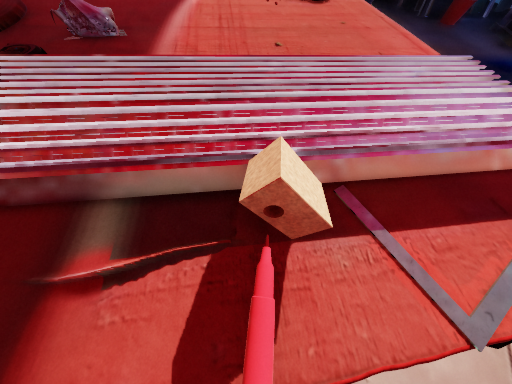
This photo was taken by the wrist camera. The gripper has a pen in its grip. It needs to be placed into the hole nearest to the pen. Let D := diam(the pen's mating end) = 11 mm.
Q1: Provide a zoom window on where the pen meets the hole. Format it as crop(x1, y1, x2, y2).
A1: crop(190, 150, 340, 300)
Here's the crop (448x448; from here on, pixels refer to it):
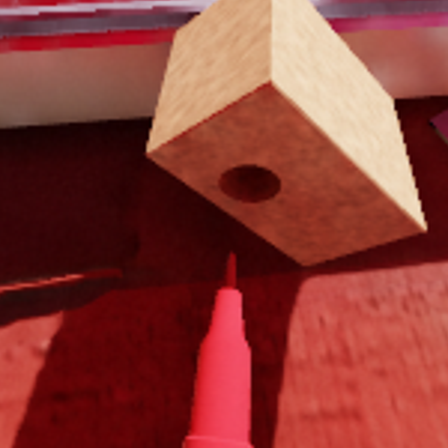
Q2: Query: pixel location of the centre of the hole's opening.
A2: [249, 184]
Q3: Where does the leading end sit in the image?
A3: [231, 252]
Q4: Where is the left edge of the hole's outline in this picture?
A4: [218, 182]
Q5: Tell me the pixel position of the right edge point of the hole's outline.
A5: [281, 186]
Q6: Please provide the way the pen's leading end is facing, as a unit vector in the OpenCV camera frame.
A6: [0.11, -0.78, 0.62]
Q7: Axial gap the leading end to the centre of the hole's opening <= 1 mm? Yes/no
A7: No
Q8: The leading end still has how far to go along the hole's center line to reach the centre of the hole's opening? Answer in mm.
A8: 22.3 mm
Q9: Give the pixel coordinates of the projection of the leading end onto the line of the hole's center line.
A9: [246, 270]
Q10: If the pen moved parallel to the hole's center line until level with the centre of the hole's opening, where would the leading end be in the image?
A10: [237, 164]
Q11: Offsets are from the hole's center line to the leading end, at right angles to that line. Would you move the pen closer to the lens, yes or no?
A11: No
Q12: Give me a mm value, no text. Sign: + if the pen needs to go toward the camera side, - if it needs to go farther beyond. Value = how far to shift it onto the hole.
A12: -7.4
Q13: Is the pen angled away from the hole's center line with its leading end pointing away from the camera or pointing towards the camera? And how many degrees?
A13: Towards, 5 degrees
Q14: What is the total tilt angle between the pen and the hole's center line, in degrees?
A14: 5 degrees
